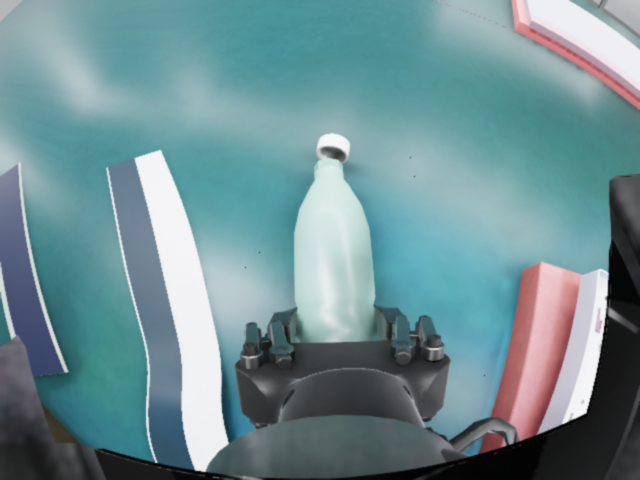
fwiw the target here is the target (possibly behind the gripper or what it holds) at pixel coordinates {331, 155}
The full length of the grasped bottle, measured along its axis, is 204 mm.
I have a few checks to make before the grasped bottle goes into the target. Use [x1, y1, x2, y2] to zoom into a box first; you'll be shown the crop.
[230, 70, 410, 250]
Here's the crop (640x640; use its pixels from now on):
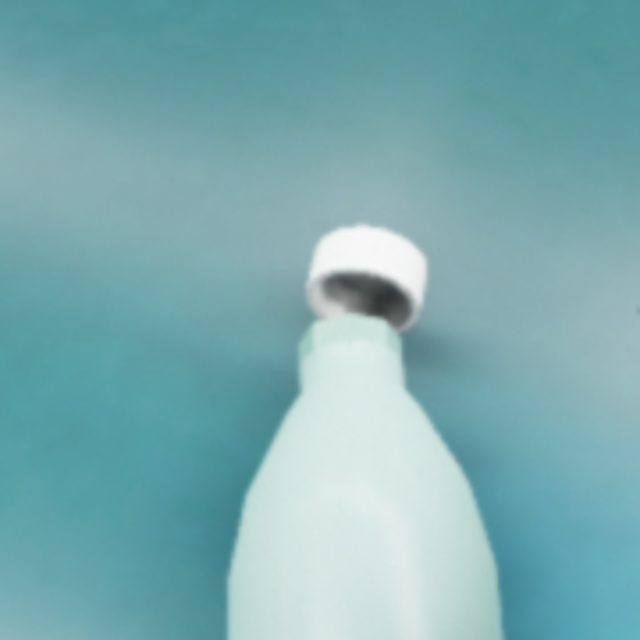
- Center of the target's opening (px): [362, 303]
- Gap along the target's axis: 17.9 mm
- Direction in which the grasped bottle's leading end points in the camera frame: [-0.03, -0.94, 0.34]

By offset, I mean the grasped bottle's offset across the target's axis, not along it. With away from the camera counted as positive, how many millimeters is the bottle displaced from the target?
-8.3 mm

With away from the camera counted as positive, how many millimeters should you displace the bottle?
8.3 mm

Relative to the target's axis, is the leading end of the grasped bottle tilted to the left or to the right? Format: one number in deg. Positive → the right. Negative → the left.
-12.6

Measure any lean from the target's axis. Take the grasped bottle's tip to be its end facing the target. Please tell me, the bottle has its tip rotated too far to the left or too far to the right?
Too far to the left.
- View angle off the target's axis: 55.3°
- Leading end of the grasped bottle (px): [349, 341]
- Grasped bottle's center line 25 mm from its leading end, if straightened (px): [331, 427]
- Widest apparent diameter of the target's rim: 99 px
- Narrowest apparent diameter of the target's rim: 56 px
